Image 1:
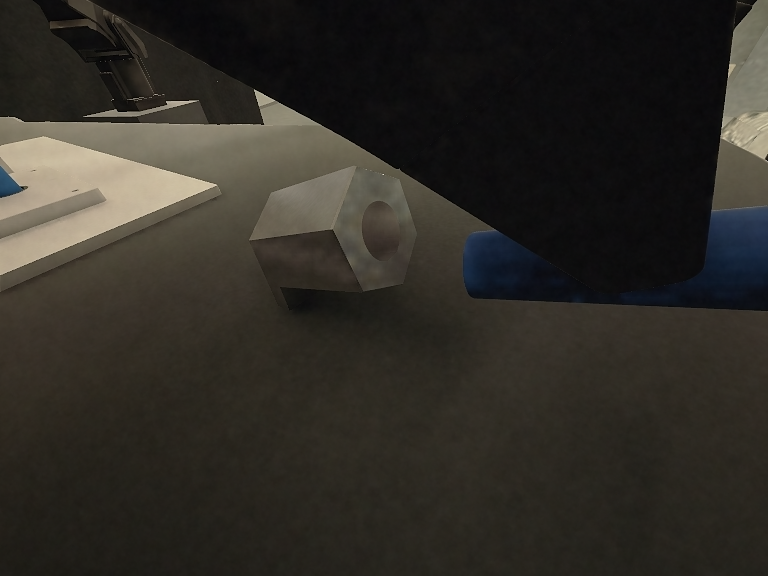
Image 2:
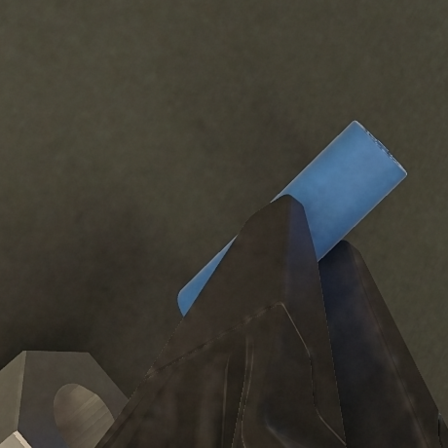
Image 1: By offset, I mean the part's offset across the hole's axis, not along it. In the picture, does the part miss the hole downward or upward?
It misses downward in the picture.

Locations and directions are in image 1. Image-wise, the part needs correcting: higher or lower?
Higher

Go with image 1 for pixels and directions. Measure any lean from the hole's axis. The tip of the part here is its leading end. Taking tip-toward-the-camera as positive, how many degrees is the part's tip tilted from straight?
4 degrees
